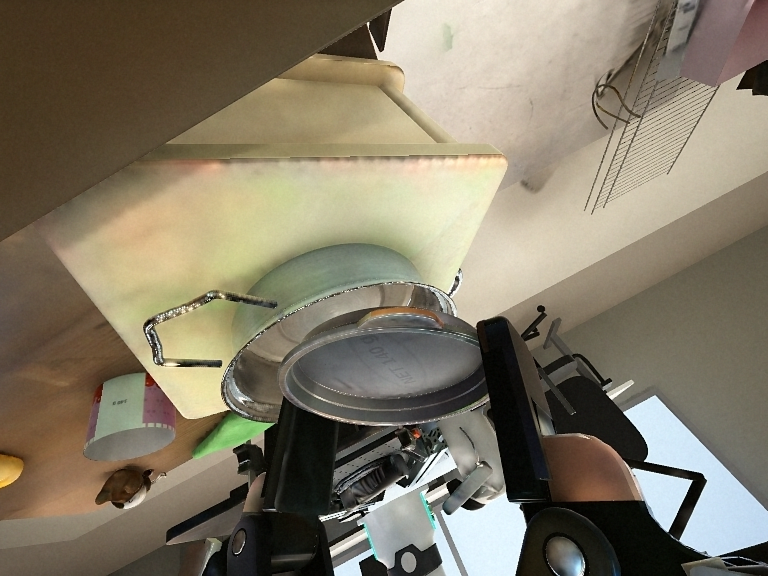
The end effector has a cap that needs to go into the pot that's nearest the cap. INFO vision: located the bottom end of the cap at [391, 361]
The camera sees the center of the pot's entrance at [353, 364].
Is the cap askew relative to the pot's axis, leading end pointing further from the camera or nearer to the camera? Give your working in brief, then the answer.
If it were straight, the cap would be seen about 67° from end-on
It's seen about 62° from end-on
Its rear end leans 67 - 62 = 5° nearer to the camera, so its leading end points further from the camera
Answer: further

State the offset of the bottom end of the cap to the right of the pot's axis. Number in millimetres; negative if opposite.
13.2

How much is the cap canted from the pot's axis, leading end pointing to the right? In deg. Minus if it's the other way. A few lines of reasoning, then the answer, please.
Leading end at [391, 361]
10 mm back along its center line: [392, 392]
If it were straight, that would be at [404, 390]
The difference has a component of 11.7 px to the left
At about 3.38 px/mm, that's 11.7 / 3.38 = 3.5 mm
Its rear end leans asin(3.5 / 10) = 20° that way, so its leading end points to the right
Answer: 20

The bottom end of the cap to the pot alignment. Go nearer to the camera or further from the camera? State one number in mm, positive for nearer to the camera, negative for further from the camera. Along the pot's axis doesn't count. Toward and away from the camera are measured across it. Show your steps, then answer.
Leading end at [391, 361], pot at [353, 364]
Gap along the axis ≈ 19.0 mm
Pushed straight in, it lands at [370, 315]
Its miss has a component of 38.0 px nearer to the camera
Scale that way ≈ 1.24 px/mm
Offset = 38.0 / 1.24 = 30.6 mm
Answer: -30.6
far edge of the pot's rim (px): [370, 399]
